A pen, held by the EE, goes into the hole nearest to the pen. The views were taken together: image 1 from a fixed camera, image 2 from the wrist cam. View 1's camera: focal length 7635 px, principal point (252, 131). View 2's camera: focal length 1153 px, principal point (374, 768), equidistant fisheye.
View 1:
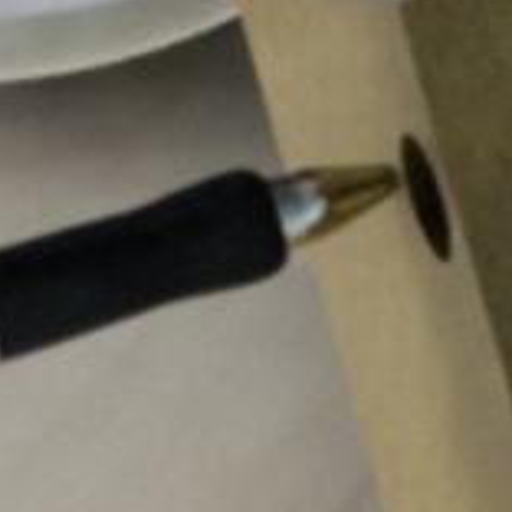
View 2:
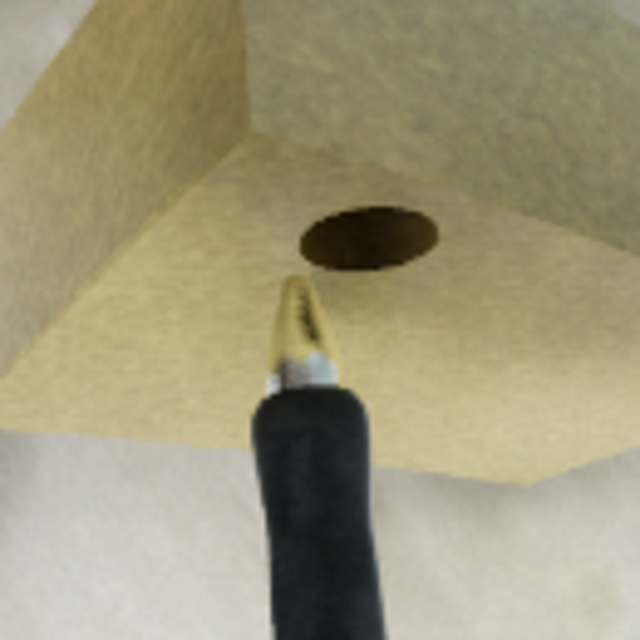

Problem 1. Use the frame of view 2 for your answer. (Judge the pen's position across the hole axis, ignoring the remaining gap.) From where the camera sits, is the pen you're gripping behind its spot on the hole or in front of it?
Behind
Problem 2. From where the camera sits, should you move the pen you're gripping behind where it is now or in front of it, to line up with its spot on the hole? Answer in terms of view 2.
In front
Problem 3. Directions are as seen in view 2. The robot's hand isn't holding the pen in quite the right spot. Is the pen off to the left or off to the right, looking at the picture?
It's off to the left.
